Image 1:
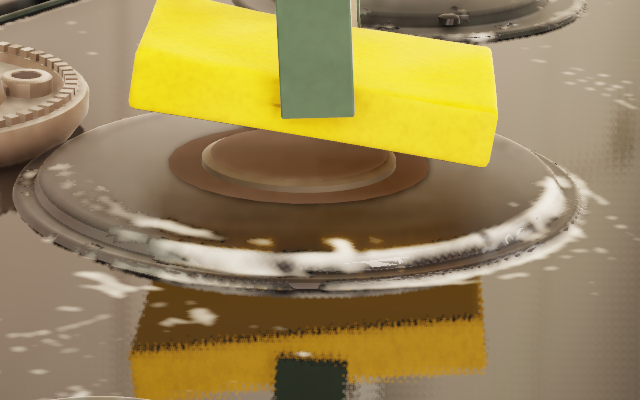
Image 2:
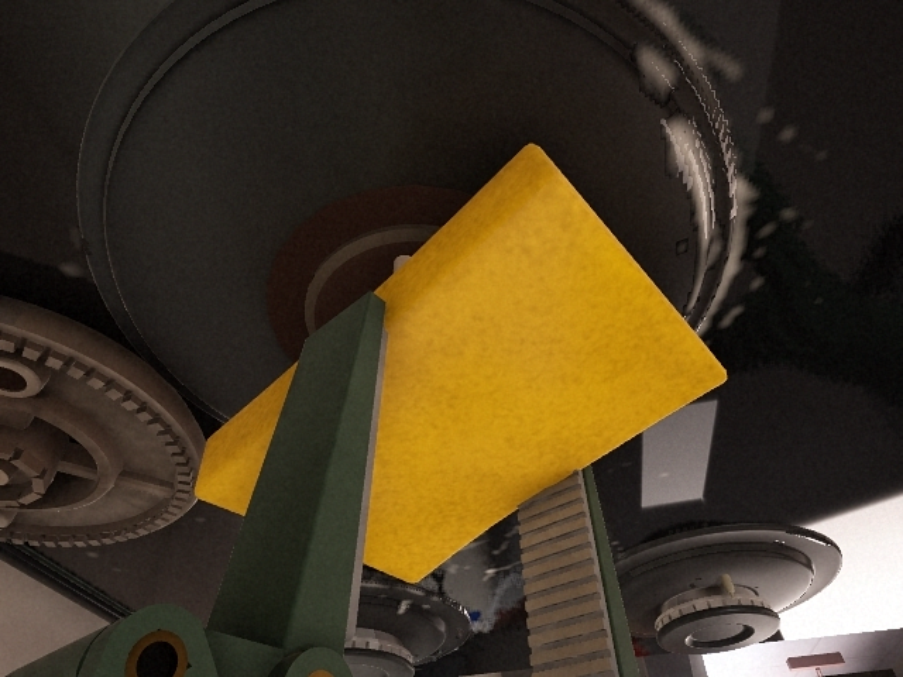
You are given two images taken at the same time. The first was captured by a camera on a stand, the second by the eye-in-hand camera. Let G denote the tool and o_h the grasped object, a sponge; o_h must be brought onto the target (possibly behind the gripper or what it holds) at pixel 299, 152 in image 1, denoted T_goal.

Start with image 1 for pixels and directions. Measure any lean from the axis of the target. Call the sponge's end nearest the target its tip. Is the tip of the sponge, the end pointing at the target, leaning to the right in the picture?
No
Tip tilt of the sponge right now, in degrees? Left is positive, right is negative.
+8°
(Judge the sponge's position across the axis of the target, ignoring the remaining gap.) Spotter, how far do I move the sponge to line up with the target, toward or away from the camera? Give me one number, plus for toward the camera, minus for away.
-10.8 mm
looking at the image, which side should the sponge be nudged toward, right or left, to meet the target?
left
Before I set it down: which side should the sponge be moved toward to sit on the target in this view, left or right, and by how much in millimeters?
Left, 4.3 millimeters
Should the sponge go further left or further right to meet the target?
left
